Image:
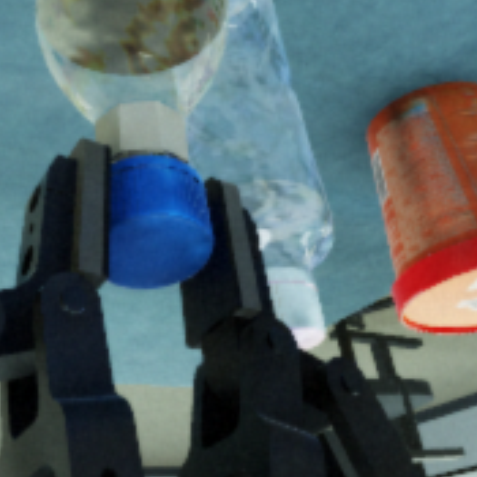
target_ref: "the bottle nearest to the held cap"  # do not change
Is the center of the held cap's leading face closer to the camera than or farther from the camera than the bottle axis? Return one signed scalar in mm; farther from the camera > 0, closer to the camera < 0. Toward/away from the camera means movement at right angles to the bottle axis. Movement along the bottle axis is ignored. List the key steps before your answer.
Leading end at (144, 197), bottle at (143, 175)
Gap along the axis ≈ 5.3 mm
Pushed straight on, it lands at (143, 179)
Its miss has a component of 4.4 px farther from the camera
Scale that way ≈ 2.06 px/mm
Offset = 4.4 / 2.06 = 2.1 mm
Answer: 2.1
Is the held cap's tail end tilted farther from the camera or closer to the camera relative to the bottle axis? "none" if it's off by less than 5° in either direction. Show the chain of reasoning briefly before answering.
If it were straight, the held cap would be seen about 60° from end-on
It's seen about 49° from end-on
Its tail end leans 60 - 49 = 11° closer to the camera, so its leading end points farther from the camera
Answer: Closer
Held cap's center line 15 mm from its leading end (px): (150, 245)
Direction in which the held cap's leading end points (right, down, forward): [-0.11, -0.64, 0.76]
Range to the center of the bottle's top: 16.3 cm
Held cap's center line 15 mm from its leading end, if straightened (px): (148, 252)
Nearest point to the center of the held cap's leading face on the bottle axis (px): (144, 192)
